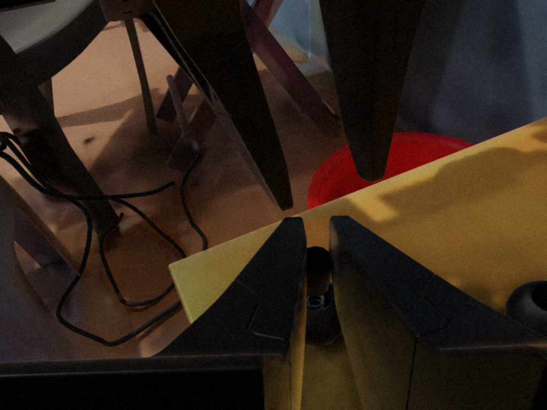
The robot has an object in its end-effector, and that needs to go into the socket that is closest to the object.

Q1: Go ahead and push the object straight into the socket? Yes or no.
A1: No. Tilt the object's rear end 4° left and 11° away from the camera, pivoting on its bottom. Then guide it straight in.

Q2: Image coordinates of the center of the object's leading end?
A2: (313, 284)

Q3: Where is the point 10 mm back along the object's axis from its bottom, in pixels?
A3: (315, 264)

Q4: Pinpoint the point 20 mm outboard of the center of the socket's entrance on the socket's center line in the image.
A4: (312, 243)

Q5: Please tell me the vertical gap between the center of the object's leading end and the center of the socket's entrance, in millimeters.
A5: 5.2 mm

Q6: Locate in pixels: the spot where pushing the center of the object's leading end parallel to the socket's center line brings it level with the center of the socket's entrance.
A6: (314, 296)

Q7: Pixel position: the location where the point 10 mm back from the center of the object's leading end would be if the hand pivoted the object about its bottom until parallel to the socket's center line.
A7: (312, 258)

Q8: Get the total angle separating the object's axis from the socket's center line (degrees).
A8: 12°
